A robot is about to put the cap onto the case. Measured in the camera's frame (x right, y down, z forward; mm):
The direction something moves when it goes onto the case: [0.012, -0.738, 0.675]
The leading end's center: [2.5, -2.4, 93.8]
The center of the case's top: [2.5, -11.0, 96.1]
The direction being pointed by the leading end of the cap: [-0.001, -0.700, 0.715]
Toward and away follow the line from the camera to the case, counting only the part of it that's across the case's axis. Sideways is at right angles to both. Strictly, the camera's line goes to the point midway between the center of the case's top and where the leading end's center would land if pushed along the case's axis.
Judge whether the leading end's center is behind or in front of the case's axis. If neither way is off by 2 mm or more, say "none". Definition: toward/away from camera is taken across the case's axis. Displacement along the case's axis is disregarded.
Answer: Behind
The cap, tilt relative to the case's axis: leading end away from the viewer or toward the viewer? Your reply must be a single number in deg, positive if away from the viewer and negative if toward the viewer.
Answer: 3
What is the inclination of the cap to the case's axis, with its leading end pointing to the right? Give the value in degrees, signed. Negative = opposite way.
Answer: -1
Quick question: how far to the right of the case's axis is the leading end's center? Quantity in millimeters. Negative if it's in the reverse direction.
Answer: 0
